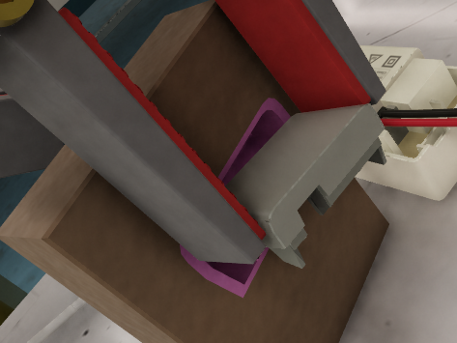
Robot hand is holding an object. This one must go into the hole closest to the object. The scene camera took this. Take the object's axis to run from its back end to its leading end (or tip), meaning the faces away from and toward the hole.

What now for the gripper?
Swing the object's back end 7° away from the camera, pivoting on its leading end. Twist it 10° counterclockwise, as seen from its back end. Move the object 2.6 mm down in the image. Then slide it straight in.
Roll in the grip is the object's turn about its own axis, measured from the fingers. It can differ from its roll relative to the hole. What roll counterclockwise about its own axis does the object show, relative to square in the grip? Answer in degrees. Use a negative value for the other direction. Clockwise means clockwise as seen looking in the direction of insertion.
-3
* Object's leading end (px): x=269, y=185
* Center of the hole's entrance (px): x=254, y=196
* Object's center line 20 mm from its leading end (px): x=324, y=185
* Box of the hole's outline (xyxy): [190, 111, 305, 284]
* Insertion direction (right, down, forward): [-0.73, 0.01, 0.68]
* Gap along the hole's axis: 6.7 mm
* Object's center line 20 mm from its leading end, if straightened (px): x=332, y=183
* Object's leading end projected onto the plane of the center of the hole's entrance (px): x=250, y=185
